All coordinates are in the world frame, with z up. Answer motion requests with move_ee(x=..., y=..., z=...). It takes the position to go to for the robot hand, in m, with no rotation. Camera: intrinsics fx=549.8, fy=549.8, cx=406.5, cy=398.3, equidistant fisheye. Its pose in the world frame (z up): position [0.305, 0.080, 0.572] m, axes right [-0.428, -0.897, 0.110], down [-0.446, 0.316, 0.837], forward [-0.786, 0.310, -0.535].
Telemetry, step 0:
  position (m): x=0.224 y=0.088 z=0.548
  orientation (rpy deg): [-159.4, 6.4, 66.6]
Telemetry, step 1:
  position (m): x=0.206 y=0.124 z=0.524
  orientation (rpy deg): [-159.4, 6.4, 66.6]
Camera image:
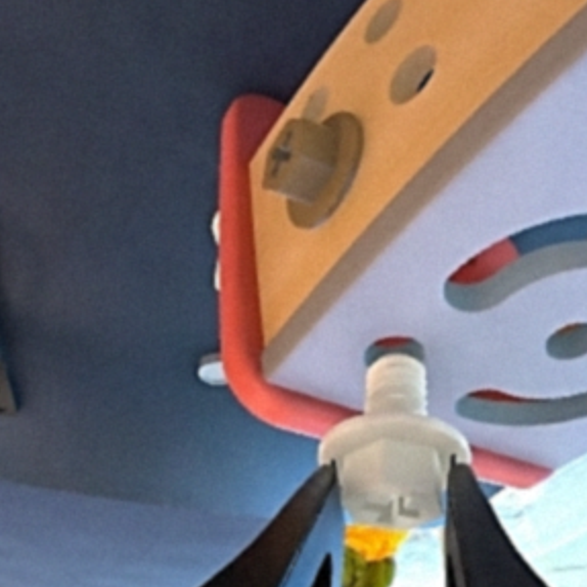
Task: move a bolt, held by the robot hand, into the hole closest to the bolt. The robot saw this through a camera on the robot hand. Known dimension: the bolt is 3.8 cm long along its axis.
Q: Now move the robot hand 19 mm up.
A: move_ee(x=0.206, y=0.124, z=0.543)
